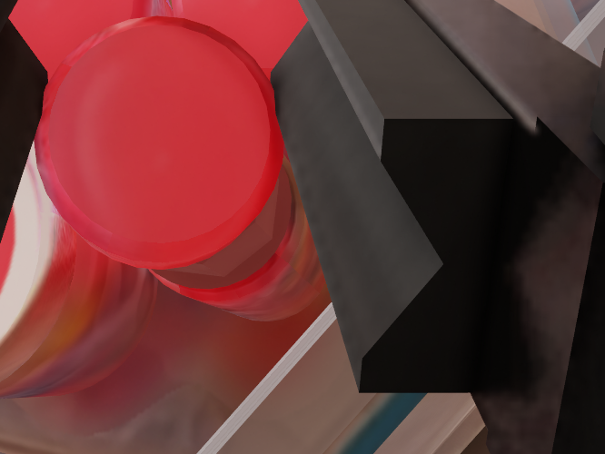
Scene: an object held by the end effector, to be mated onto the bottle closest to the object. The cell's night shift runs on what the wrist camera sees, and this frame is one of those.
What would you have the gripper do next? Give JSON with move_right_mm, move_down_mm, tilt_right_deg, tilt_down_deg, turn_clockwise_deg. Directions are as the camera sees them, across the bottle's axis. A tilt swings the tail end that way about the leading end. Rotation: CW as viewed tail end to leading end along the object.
{"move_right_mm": 1.3, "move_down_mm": 1.7, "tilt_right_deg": -14, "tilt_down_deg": -3, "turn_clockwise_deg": 0}
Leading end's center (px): (159, 159)
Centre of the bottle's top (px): (180, 181)
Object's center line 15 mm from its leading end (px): (159, 139)
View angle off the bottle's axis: 17 deg
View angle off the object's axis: 9 deg
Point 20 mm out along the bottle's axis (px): (143, 149)
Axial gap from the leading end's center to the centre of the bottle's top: 6.9 mm
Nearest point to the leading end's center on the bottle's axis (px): (169, 171)
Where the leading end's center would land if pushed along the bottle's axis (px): (171, 169)
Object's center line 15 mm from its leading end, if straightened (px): (129, 132)
